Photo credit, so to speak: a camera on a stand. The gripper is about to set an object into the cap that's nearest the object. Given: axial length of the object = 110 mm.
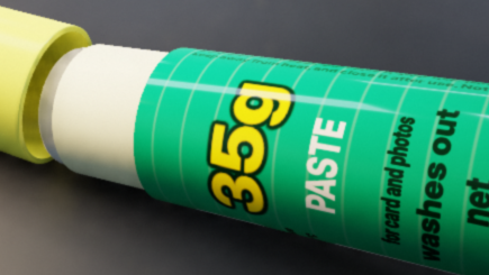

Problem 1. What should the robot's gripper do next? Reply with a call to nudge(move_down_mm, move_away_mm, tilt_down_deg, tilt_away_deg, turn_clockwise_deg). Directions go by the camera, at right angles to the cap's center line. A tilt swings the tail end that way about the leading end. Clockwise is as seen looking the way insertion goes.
nudge(-1.1, -1.1, 6, 11, 0)
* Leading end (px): (75, 105)
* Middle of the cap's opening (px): (59, 95)
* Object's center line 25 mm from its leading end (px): (178, 124)
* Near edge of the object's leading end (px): (38, 96)
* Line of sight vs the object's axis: 53°
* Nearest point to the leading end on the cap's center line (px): (74, 100)
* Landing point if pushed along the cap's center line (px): (60, 101)
